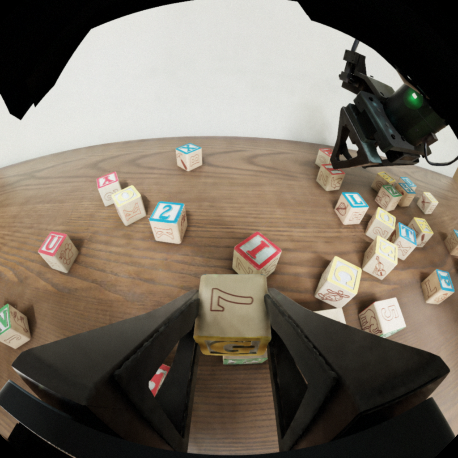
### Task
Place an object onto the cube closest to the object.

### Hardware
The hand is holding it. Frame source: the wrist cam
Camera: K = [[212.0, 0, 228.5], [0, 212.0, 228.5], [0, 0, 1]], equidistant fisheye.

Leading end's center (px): [233, 329]
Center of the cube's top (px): [246, 337]
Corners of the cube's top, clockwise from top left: [223, 316], [265, 315], [269, 357], [224, 359]
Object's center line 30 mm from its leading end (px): [232, 303]
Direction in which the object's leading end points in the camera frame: [0.04, 0.74, 0.67]
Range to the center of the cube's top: 14.4 cm
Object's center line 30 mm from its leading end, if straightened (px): [238, 308]
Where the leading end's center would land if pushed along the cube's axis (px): [231, 340]

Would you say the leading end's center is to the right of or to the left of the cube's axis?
Left

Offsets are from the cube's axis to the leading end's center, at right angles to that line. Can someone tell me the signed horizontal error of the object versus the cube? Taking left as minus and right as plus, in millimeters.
-10 mm

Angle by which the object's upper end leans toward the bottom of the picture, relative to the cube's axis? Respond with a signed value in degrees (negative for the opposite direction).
-5

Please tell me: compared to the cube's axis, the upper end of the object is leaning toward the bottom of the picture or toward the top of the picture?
Up

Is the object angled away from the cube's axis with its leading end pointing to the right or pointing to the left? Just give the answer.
Right

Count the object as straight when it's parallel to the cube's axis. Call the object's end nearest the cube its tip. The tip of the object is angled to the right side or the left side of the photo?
It is angled to the right side.

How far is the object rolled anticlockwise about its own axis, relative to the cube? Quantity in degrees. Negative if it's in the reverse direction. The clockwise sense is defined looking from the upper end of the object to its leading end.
-2
